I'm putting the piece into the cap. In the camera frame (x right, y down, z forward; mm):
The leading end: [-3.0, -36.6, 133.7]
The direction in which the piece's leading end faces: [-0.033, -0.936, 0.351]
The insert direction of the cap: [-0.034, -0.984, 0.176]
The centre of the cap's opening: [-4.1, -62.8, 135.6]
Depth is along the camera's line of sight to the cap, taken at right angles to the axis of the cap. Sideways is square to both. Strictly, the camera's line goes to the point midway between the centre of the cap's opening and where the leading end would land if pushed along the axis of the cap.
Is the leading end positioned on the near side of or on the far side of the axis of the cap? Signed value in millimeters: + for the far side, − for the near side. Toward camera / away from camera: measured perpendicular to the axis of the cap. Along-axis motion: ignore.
3

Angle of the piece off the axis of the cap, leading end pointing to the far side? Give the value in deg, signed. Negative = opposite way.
10.4

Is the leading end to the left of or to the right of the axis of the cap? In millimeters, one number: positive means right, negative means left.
0
